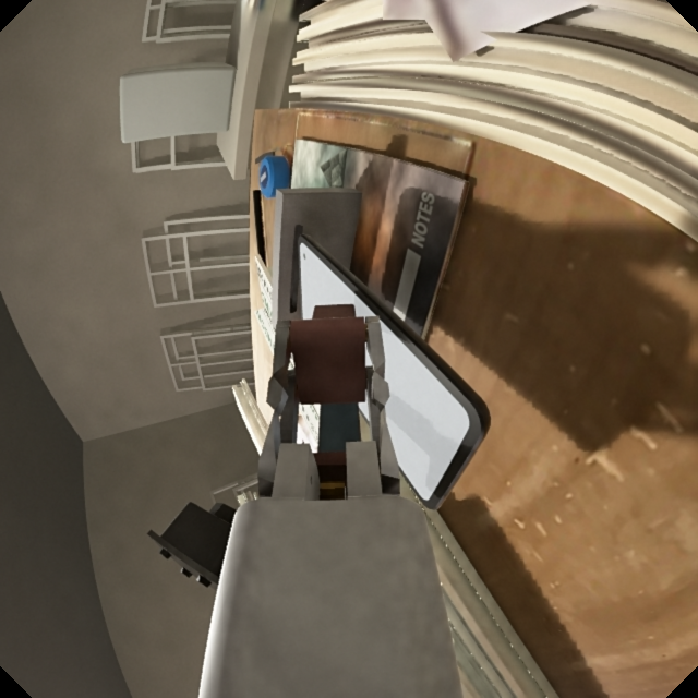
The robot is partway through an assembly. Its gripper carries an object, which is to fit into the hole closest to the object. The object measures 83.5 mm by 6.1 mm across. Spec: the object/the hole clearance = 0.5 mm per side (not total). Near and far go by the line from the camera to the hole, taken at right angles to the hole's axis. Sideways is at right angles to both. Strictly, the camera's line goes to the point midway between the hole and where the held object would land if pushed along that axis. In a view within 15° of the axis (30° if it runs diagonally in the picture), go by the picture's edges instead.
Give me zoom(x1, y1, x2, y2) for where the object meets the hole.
zoom(200, 90, 590, 480)
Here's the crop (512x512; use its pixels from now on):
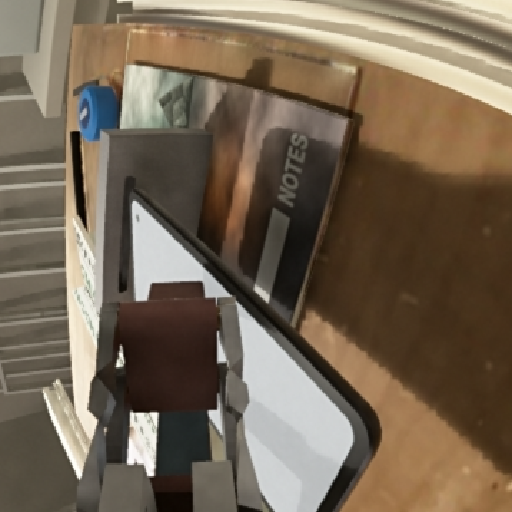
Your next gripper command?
Swing the object's rear end 4 degrees away from the camera, pivoting on its leading end. Twist it 5 degrees clockwise, as seen from its rear end. Shift the object 4 mm away from the camera. Then slide it straight in.
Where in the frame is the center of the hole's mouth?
(125, 238)
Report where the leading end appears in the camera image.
(134, 249)
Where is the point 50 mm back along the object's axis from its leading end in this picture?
(168, 292)
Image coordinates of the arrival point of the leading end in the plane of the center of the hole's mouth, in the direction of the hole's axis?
(122, 234)
